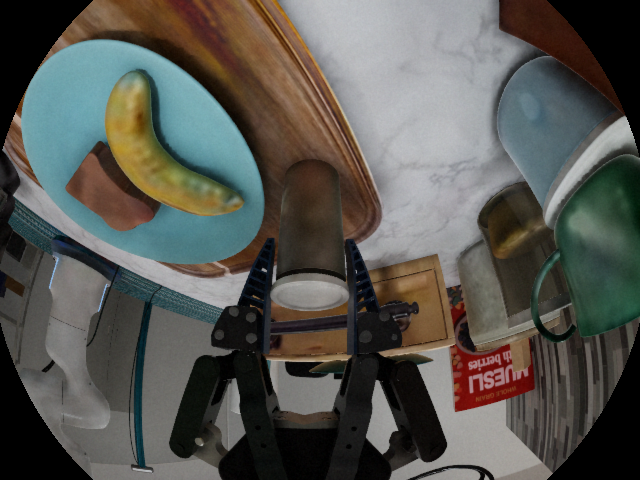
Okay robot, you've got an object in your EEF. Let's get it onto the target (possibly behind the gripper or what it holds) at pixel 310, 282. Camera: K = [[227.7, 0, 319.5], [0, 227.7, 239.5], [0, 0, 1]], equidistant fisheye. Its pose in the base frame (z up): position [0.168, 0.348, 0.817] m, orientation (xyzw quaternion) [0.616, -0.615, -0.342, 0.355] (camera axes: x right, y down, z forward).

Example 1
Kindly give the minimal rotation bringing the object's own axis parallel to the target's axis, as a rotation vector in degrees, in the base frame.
[0, -5, 0]
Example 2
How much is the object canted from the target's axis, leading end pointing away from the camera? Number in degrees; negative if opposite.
+5
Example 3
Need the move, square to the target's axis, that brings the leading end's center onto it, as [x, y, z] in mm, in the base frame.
[0.2, -0.5, 0.0]
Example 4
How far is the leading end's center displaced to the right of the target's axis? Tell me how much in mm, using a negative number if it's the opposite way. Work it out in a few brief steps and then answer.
Leading end at (309,290), target at (310,282)
Gap along the axis ≈ 4.6 mm
Pushed straight on, it lands at (309,282)
Its miss has a component of 1.0 px to the left
Scale that way ≈ 1.82 px/mm
Offset = 1.0 / 1.82 = 0.5 mm
So: -0.5
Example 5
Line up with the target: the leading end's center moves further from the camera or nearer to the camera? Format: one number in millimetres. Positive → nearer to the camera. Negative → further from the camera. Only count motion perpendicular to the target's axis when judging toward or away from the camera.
+0.2
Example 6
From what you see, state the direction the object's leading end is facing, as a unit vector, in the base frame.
[-0.09, -0.01, -1.00]
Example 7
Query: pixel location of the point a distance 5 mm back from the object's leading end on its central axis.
(309,299)
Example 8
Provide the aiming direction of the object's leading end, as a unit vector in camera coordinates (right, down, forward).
[-0.01, -0.81, 0.59]
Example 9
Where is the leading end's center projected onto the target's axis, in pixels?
(310,290)
